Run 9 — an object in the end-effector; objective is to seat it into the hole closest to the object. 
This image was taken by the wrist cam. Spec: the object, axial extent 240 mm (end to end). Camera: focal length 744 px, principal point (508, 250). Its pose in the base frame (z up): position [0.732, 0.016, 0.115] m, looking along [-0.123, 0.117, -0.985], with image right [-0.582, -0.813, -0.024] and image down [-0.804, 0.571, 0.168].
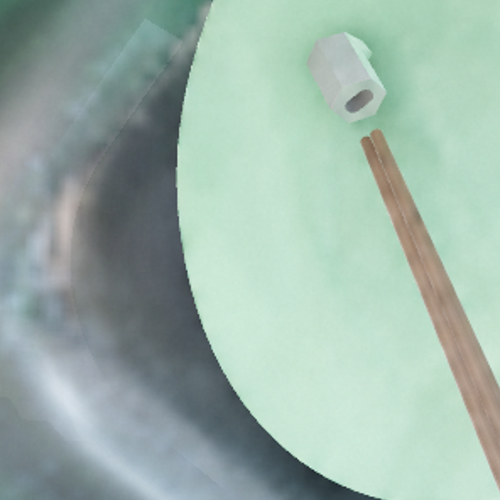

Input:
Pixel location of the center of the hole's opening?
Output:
(359, 101)
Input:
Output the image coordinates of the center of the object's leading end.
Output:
(370, 136)
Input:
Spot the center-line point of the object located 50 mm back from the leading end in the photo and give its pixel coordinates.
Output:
(427, 268)
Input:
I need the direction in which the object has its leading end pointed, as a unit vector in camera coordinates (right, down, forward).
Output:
[-0.39, -0.79, 0.47]
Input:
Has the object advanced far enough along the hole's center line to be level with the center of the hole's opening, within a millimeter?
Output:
No
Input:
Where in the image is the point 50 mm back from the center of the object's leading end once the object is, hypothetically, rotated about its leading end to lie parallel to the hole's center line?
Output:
(440, 262)
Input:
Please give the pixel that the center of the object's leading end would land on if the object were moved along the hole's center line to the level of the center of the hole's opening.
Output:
(349, 97)
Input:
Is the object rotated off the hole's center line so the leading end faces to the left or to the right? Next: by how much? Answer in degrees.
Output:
Right, 4°
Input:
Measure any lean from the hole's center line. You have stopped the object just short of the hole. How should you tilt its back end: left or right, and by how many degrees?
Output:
Right, 4°
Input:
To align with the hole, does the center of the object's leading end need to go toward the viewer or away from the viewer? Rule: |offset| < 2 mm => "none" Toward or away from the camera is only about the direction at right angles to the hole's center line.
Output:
Away
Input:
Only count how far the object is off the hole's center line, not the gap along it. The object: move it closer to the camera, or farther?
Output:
Farther
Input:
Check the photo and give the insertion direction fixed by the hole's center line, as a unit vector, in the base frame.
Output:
[0.82, 0.00, -0.57]
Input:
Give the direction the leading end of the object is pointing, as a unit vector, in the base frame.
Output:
[0.81, -0.08, -0.59]
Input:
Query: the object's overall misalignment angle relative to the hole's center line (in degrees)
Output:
4°
